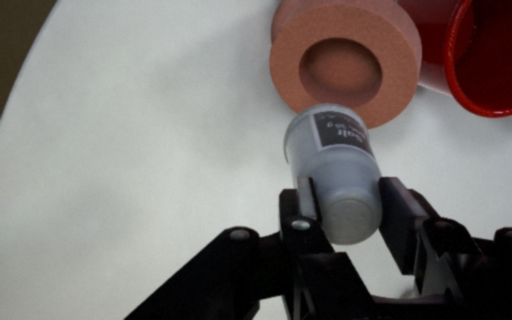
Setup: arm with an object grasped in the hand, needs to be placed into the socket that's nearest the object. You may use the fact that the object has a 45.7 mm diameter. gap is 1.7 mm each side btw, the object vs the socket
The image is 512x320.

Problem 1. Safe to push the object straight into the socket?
Not yet. Tilt the object's back end 14 degrees left and 24 degrees to the far side, pivoting on its leading end. Move the object 5.7 mm left and 13.4 mm to the near side. Then guide it straight in.
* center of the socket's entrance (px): [339, 75]
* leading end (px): [325, 142]
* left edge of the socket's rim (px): [299, 62]
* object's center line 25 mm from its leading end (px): [331, 163]
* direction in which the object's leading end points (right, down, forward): [0.03, -0.46, 0.89]
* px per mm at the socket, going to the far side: 1.4
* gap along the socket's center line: 42.5 mm
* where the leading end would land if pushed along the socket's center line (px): [341, 95]
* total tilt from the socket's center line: 27 degrees
